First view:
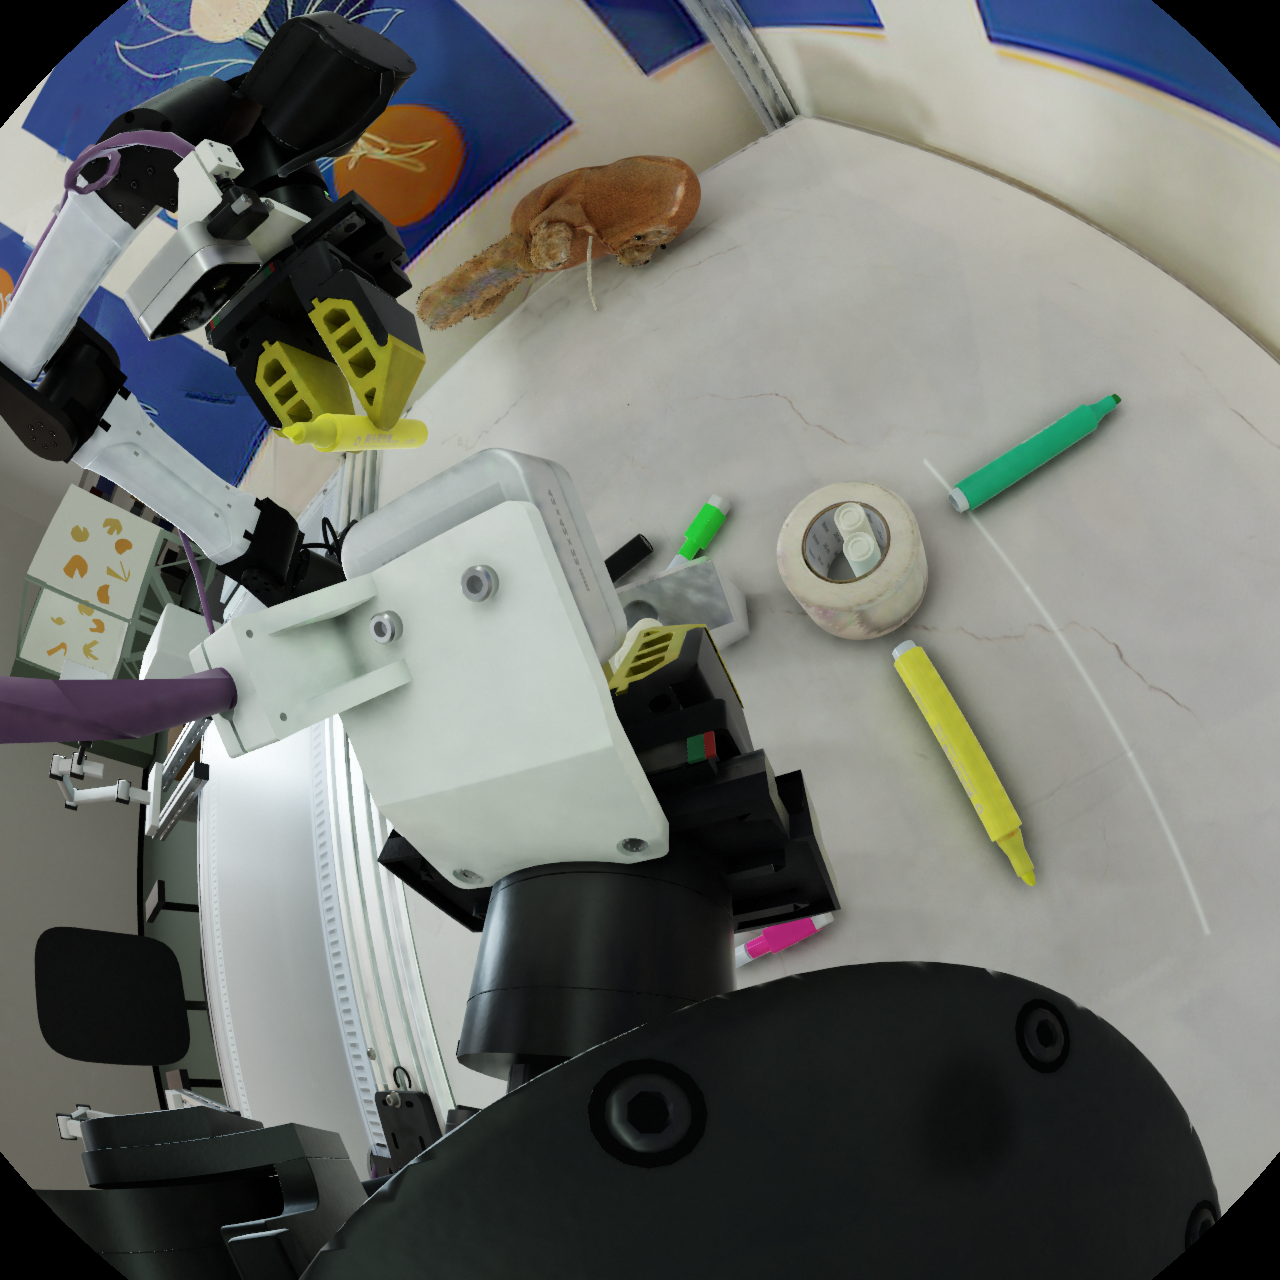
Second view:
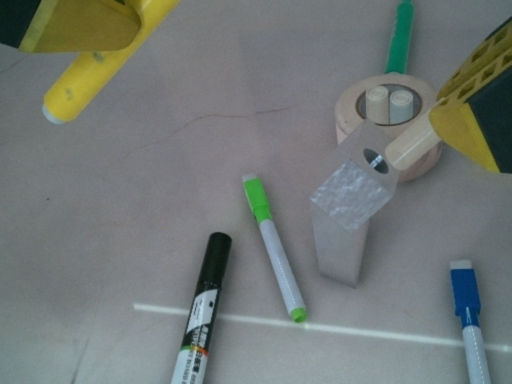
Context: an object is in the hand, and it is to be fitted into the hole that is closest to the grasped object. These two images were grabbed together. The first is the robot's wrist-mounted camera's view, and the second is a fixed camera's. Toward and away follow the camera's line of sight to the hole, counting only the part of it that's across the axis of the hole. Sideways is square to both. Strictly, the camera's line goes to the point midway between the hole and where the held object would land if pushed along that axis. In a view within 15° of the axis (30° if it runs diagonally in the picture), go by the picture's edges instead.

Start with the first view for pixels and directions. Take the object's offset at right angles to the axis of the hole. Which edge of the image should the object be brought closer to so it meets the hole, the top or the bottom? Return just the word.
top
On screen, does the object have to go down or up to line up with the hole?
Up
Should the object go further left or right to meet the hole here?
left
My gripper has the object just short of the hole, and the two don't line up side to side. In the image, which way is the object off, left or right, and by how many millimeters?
Right, 4.2 mm
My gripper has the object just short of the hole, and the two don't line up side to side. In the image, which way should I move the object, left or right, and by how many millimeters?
Left, 4.2 mm
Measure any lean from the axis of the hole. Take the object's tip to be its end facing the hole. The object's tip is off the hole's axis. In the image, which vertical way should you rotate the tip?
Down
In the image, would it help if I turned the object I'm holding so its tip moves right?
No
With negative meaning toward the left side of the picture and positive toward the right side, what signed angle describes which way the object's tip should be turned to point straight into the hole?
-11°
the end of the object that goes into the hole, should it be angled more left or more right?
left
